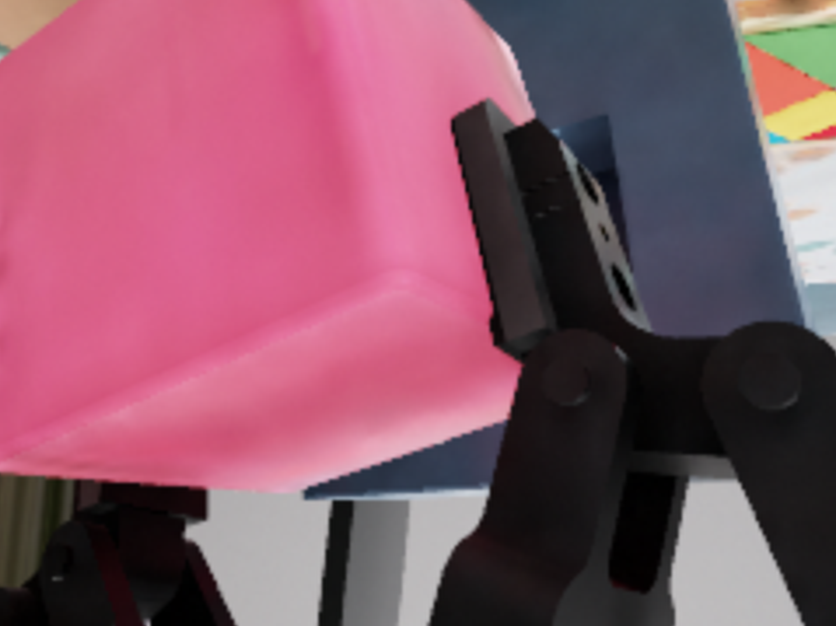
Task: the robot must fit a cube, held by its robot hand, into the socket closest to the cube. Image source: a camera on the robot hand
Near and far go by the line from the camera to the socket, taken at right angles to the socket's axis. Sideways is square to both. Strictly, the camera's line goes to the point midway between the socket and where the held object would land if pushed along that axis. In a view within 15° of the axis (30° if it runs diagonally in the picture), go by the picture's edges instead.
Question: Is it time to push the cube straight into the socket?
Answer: No. Twist the cube 12° clockwise, as seen from its tail end. Move the cube 12.1 mm up in the image and 17.9 mm away from the camera. Then guide it straight in.
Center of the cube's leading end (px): [400, 269]
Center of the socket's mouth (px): [497, 263]
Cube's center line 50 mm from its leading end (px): [237, 182]
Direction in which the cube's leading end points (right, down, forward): [0.56, 0.31, 0.77]
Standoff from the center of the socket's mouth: 70.6 mm
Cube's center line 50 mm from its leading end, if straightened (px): [239, 193]
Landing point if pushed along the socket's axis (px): [528, 329]
